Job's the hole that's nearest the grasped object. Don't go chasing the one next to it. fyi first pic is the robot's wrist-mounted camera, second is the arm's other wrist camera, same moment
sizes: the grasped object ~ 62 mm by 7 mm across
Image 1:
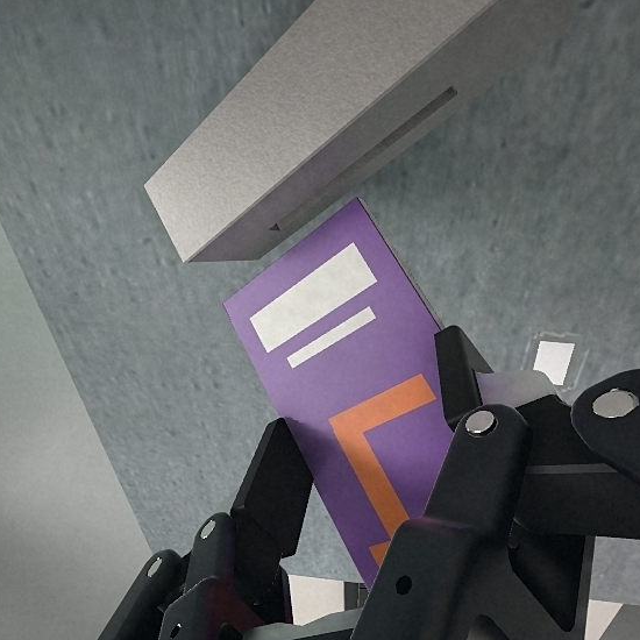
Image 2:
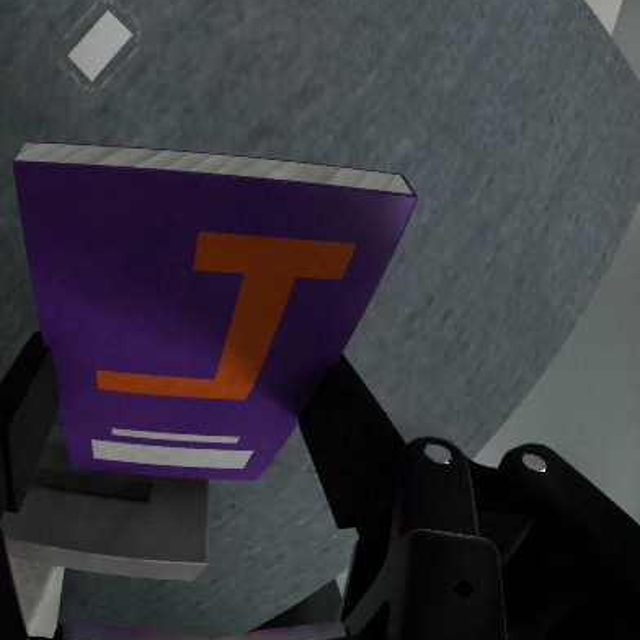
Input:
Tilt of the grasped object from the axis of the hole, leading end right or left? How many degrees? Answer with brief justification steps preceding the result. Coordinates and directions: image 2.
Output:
Leading end at x=166, y=467
50 mm back along its center line: x=183, y=392
If it were straight, that would be at x=193, y=381
The difference has a component of 9.5 px left
At about 4.08 px/mm, that's 9.5 / 4.08 = 2.3 mm
Its back end leans asin(2.3 / 50) = 3° that way, so its leading end points right
Final answer: right, 3°
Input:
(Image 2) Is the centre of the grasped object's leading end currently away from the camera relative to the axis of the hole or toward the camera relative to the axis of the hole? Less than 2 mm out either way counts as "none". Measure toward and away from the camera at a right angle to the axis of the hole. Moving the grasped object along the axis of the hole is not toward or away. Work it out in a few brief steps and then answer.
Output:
Image 2: leading end at x=166, y=467, hole at x=59, y=480
Image 1: leading end at x=286, y=256, hole at x=353, y=168
Let g be the gap along the axis, d the offset away from image 2's camera, and s the offset to the right in image 2
s ≈ 35.0 mm
In image 2 it looks -1.1 mm out along the axis: 0.4 g + 0.88 d - 0.25 s = -1.1
In image 1 it looks 11.6 mm out along the axis: 0.94 g + 0.32 d + 0.07 s = 11.6
Solving: g = 8.0 mm, d = 5.1 mm
Final answer: away
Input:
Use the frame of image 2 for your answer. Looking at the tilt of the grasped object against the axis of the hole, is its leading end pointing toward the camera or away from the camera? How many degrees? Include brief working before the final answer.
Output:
If it were straight, the grasped object would be seen about 26° from end-on
It's seen about 22° from end-on
Its back end leans 26 - 22 = 4° toward the camera, so its leading end points away from the camera
Final answer: away, 4°
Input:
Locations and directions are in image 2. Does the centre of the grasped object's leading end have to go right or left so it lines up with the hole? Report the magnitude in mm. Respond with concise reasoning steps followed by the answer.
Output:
Leading end at x=166, y=467, hole at x=59, y=480
Gap along the axis ≈ 7.7 mm
Pushed straight in, it lands at x=163, y=476
Its miss has a component of 104.0 px right
Scale that way ≈ 2.97 px/mm
Offset = 104.0 / 2.97 = 35.0 mm
Final answer: left, 35.0 mm
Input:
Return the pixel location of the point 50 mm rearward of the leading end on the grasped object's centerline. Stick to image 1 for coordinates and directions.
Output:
x=360, y=387
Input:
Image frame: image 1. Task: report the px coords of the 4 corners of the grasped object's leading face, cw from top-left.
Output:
x=221, y=303, x=356, y=195, x=364, y=199, x=233, y=302
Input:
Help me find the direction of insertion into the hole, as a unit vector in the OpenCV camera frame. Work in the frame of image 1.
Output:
[-0.47, -0.87, 0.13]
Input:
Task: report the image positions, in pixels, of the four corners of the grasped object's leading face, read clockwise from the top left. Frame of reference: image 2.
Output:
x=74, y=448, x=258, y=461, x=258, y=480, x=71, y=467
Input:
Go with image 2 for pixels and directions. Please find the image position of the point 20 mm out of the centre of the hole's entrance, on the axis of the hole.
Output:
x=55, y=455
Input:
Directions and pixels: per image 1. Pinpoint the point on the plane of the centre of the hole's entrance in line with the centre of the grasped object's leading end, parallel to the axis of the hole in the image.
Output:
x=276, y=237
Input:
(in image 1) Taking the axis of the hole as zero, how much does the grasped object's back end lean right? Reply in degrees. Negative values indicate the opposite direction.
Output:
+1
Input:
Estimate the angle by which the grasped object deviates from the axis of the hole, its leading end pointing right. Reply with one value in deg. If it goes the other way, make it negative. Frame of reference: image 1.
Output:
-1
